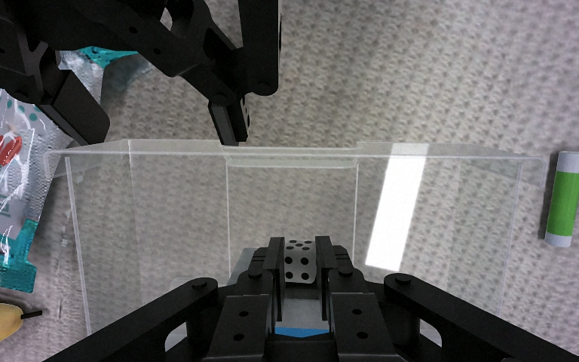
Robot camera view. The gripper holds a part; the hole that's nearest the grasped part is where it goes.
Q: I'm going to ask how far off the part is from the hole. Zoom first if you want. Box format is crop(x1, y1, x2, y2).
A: crop(250, 230, 350, 330)
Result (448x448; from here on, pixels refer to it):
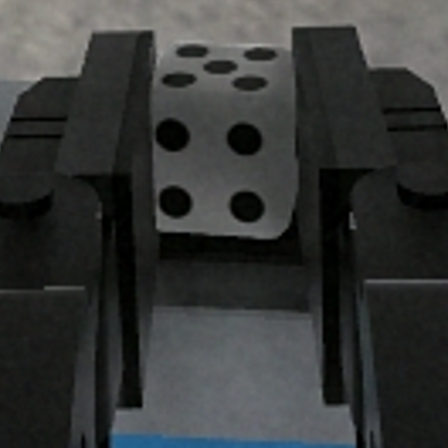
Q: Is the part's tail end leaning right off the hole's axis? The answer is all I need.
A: no
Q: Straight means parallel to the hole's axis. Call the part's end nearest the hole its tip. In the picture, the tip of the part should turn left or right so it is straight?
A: left
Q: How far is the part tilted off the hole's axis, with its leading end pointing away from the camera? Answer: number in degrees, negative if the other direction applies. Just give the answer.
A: 1
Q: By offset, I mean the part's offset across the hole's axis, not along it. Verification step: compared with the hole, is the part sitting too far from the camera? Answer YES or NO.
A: NO
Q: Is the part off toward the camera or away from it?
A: toward
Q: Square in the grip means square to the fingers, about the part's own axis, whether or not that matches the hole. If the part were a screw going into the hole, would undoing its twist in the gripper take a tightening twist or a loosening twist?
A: It would take a loosening twist of 10 degrees.
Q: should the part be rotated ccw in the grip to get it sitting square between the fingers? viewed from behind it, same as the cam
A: yes
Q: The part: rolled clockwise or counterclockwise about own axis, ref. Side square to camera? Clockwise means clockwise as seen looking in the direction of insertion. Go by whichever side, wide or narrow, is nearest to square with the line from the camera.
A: clockwise
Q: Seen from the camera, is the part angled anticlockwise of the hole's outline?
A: No
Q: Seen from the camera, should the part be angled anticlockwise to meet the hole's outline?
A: Yes
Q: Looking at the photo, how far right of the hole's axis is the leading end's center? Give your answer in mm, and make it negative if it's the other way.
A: -1.7
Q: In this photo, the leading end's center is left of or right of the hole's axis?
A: left
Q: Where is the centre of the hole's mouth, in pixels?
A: (239, 207)
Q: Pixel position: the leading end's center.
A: (224, 203)
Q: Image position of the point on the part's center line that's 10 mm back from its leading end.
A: (221, 117)
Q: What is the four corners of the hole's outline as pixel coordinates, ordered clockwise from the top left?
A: (155, 162), (326, 169), (336, 258), (142, 250)
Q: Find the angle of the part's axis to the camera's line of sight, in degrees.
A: 61
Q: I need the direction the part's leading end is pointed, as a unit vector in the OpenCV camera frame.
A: [0.04, 0.98, 0.21]
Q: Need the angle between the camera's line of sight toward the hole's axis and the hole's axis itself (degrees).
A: 62
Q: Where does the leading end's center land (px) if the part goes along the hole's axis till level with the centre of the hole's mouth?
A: (223, 241)
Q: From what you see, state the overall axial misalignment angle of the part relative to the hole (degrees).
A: 3
